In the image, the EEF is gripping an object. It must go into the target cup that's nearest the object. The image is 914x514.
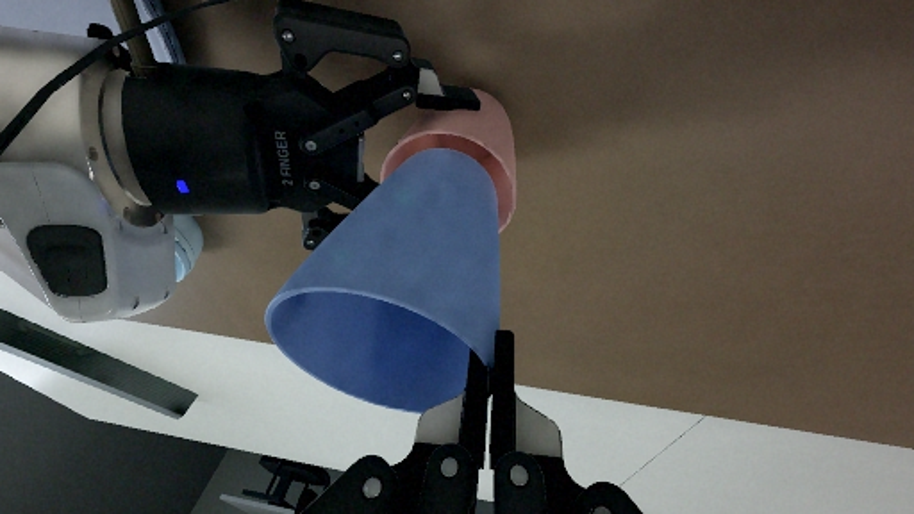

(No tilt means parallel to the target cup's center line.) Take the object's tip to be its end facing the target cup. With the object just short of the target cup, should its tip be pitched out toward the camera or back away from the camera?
Back away from the camera
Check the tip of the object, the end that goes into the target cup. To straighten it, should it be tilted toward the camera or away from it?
Away from it
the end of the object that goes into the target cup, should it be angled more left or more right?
left
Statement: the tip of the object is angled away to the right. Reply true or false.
true
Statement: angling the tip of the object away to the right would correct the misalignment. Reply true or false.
false
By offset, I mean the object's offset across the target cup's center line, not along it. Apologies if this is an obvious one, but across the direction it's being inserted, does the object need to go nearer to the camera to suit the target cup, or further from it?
further
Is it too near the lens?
Yes
